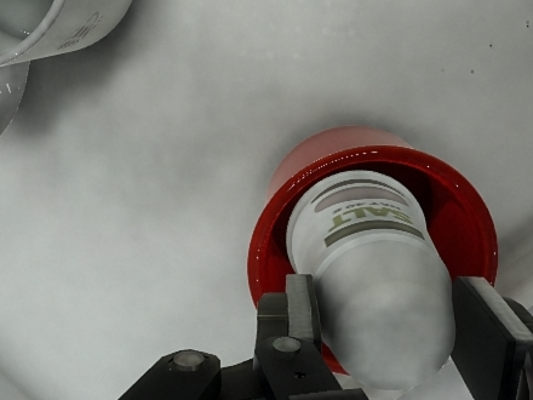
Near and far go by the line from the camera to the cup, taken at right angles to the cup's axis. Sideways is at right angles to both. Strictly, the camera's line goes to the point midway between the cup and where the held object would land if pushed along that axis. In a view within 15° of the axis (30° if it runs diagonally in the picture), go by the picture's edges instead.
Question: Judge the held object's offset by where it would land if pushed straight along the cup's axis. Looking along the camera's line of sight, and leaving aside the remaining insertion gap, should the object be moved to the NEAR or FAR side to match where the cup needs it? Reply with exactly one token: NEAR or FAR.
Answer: FAR
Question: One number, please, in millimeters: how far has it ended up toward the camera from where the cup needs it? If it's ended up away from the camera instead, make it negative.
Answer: +21.3 mm
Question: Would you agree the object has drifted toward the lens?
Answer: Yes
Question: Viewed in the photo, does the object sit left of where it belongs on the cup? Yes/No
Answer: Yes
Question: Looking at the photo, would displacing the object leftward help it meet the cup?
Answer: No
